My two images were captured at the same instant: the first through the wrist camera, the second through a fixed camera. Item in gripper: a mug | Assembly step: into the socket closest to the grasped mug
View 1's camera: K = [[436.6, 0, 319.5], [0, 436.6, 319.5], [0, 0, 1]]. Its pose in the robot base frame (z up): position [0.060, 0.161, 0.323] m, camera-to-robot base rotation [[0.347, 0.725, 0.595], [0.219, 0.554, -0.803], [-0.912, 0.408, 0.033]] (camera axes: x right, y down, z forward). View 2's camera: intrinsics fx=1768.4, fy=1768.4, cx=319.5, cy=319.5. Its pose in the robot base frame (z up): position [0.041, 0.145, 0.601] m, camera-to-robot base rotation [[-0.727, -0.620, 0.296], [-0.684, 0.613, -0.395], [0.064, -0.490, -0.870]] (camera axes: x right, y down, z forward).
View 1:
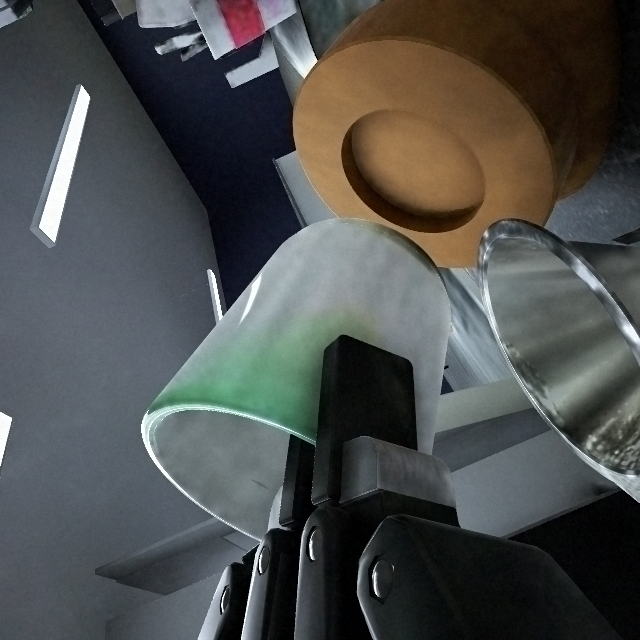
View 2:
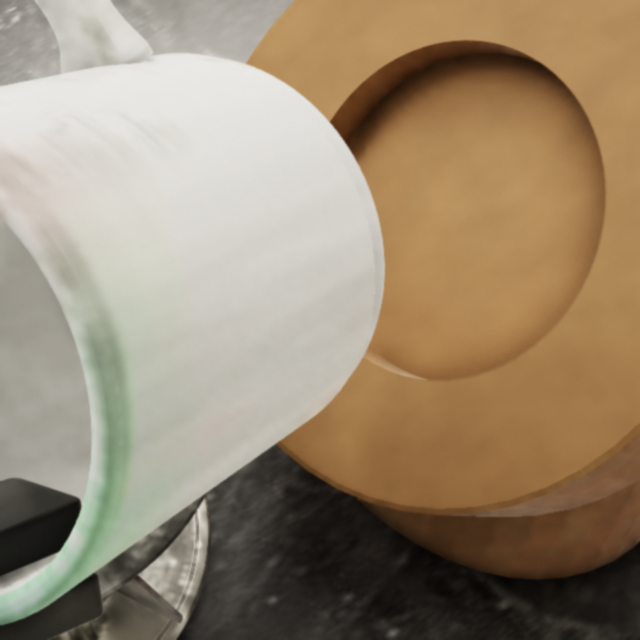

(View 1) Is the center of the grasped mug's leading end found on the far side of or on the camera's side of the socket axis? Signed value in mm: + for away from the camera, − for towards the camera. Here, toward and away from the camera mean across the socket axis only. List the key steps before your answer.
View 1: leading end at (358, 295), socket at (408, 178)
View 2: leading end at (222, 243), socket at (444, 209)
Let g be the gap along the axis, d the offset away from view 1's camera, and s the offset to the right in view 1
s ≈ 8.2 mm
In view 1 it looks 48.5 mm out along the axis: 0.74 g + 0.67 d - 0.02 s = 48.5
In view 2 it looks 20.6 mm across the axis (down is positive): -0.87 d + 0.49 s = 20.6
Solving: g = 83.0 mm, d = -19.1 mm
Answer: -19.1
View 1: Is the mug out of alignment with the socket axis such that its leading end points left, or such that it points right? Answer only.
Left
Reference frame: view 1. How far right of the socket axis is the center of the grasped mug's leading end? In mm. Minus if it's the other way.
8.2
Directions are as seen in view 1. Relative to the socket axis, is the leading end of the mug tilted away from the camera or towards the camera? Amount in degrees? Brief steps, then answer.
If it were straight, the mug would be seen about 64° from end-on
It's seen about 42° from end-on
Its tail end leans 64 - 42 = 22° towards the camera, so its leading end points away from the camera
Answer: 22° away
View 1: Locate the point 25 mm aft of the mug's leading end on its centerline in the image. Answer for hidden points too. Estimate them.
(340, 335)
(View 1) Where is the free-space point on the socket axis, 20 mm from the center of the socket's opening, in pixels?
(391, 205)
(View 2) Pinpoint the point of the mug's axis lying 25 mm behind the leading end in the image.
(147, 276)
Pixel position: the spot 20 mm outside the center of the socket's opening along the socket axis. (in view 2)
(403, 194)
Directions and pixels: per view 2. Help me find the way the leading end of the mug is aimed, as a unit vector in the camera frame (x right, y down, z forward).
[0.49, -0.28, 0.82]
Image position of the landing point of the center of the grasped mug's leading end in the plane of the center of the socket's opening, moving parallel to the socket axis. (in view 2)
(422, 295)
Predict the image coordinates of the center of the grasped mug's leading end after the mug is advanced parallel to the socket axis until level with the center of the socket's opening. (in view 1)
(437, 162)
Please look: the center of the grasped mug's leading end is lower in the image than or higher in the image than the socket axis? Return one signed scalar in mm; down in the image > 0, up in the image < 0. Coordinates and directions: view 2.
20.7
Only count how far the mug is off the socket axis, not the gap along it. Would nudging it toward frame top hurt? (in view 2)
No
